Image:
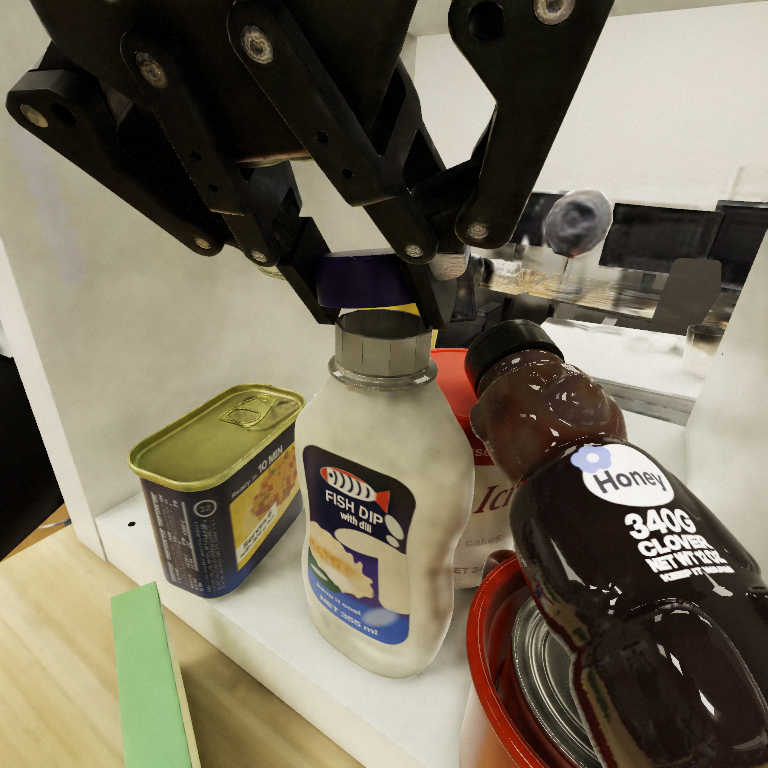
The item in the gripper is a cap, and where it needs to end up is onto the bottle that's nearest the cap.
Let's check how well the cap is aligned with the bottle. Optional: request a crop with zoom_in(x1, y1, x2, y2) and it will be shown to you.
zoom_in(280, 210, 500, 430)
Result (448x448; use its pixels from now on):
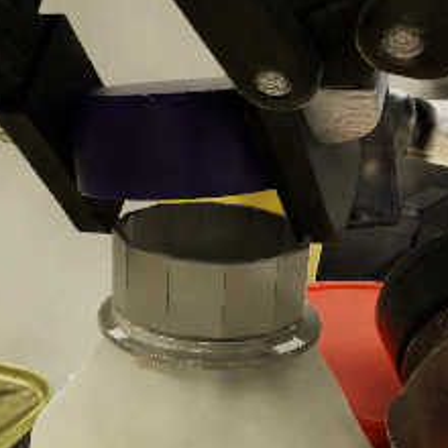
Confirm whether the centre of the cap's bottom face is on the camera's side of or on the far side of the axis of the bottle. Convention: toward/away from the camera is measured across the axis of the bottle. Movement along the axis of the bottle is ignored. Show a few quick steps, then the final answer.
Lower end at [192, 182], bottle at [214, 229]
Gap along the axis ≈ 6.2 mm
Pushed straight on, it lands at [190, 215]
Its miss has a component of 12.3 px away from the camera
Scale that way ≈ 1.69 px/mm
Offset = 12.3 / 1.69 = 7.3 mm
Answer: far side
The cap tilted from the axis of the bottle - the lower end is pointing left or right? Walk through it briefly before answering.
Lower end at [192, 182]
10 mm back along its center line: [189, 125]
If it were straight, that would be at [194, 126]
The difference has a component of 5.8 px left
At about 5.7 px/mm, that's 5.8 / 5.7 = 1.0 mm
Its rear end leans asin(1.0 / 10) = 6° that way, so its lower end points right
Answer: right
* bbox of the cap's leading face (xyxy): [78, 165, 305, 204]
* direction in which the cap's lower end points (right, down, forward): [0.05, 0.94, 0.34]
